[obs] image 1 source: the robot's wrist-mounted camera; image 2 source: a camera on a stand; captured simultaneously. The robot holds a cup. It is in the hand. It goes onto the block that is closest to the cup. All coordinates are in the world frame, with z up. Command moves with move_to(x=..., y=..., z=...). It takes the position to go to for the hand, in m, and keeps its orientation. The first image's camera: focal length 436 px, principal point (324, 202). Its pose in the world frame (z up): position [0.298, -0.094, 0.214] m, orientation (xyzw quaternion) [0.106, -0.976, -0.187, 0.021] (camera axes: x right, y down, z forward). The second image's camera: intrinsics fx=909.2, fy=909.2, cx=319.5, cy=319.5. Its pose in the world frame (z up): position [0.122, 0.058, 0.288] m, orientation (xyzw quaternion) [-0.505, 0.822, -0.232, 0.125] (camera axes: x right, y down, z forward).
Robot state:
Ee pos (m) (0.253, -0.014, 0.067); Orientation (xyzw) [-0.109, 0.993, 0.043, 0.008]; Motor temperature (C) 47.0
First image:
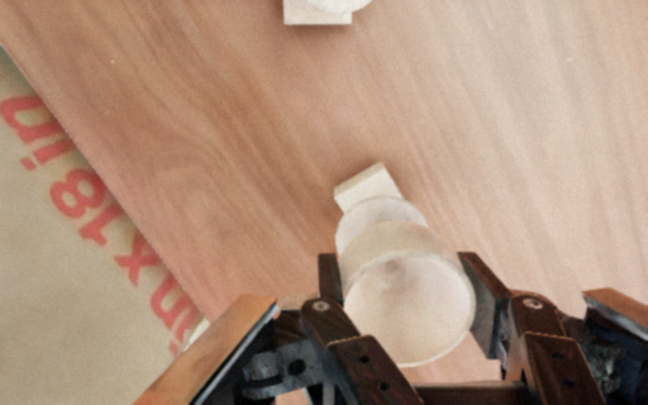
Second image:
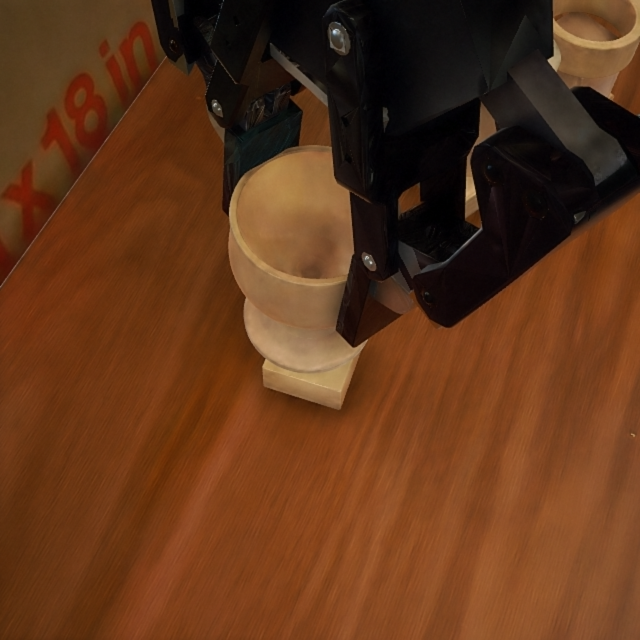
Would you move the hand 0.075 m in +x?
move_to(x=0.328, y=-0.014, z=0.067)
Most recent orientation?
[-0.109, 0.993, 0.043, 0.008]
